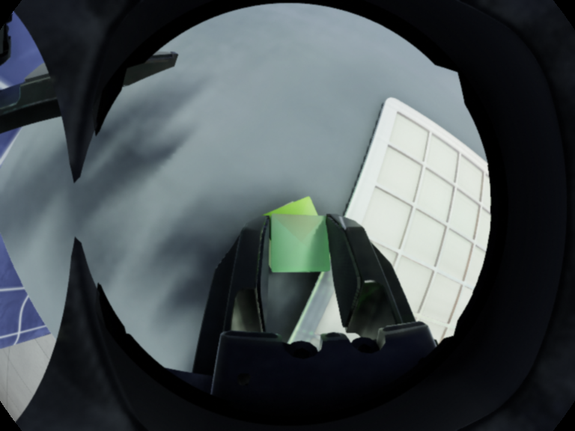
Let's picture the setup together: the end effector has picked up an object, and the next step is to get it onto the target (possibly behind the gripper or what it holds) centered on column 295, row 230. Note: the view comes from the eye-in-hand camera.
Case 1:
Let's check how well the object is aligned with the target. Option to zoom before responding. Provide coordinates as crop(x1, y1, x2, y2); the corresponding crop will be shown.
crop(230, 160, 390, 320)
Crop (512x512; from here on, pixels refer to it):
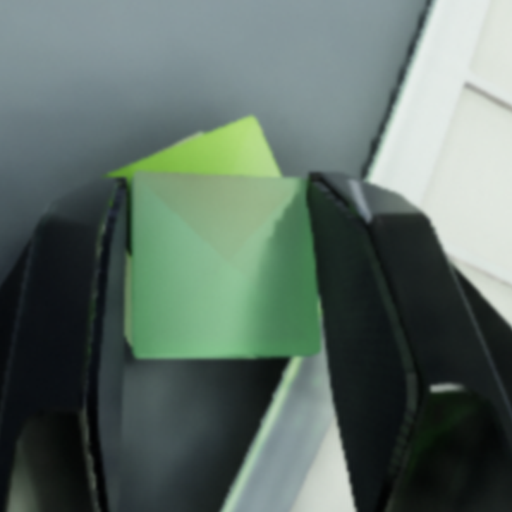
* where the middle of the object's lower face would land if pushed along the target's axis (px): x=217, y=268
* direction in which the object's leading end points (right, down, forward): [-0.20, 0.36, 0.91]
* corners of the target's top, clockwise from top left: x=95, y=177, x=254, y=112, x=324, y=269, x=164, y=340
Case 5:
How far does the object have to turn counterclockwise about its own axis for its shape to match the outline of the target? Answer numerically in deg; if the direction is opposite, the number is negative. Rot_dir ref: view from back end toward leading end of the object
23
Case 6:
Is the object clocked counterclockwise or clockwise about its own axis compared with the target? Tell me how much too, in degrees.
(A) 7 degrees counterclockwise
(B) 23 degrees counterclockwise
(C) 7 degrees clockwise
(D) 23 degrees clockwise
D
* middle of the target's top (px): x=211, y=224
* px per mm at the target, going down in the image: 6.5
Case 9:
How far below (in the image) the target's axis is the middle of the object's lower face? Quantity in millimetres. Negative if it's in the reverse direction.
7
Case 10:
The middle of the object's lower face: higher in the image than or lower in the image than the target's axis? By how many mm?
lower, 7 mm
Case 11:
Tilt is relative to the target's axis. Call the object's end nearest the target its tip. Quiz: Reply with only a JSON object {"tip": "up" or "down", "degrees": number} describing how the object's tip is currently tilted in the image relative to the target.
{"tip": "down", "degrees": 12}
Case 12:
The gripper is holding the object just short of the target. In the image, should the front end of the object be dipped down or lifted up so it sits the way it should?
up
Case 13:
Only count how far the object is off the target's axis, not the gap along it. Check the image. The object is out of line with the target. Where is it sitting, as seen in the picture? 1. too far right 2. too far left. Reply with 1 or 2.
1
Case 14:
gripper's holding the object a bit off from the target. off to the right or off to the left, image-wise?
to the right
